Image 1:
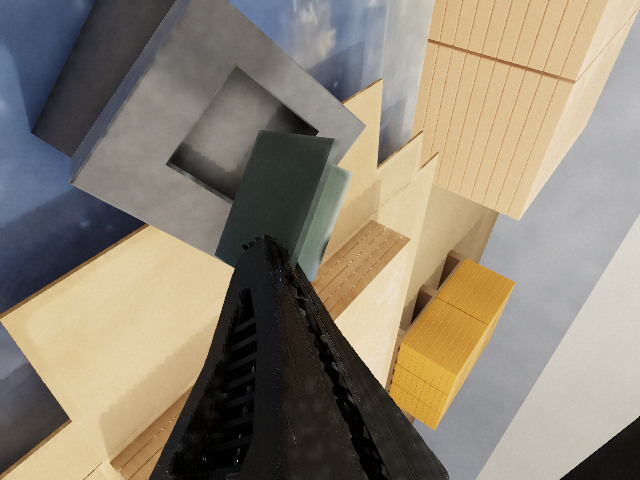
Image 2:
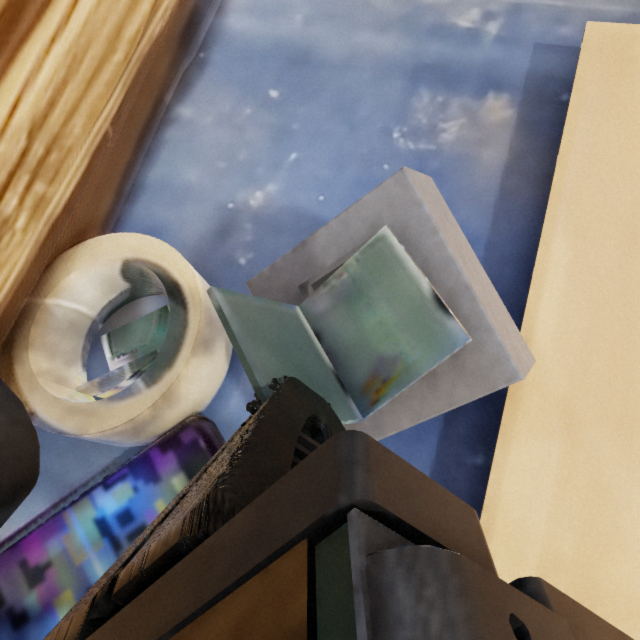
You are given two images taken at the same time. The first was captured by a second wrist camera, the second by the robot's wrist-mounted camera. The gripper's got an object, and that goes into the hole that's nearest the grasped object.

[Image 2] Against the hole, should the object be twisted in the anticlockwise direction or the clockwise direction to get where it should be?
clockwise
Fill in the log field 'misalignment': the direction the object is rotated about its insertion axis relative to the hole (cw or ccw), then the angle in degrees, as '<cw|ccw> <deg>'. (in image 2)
ccw 11.0
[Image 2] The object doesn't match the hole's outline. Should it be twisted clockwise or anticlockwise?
clockwise
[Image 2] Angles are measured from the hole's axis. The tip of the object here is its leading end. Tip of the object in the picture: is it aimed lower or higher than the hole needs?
lower
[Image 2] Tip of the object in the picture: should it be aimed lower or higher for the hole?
higher
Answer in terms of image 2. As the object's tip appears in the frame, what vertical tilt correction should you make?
Tip tilted up
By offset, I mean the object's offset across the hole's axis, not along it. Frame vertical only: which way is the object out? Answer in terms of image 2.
Toward the bottom
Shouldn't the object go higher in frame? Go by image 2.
Yes
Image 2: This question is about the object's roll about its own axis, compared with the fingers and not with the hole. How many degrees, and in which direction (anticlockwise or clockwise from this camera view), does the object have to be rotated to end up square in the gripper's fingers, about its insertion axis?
2.1°, anticlockwise
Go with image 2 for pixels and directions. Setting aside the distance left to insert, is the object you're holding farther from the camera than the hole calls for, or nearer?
Nearer
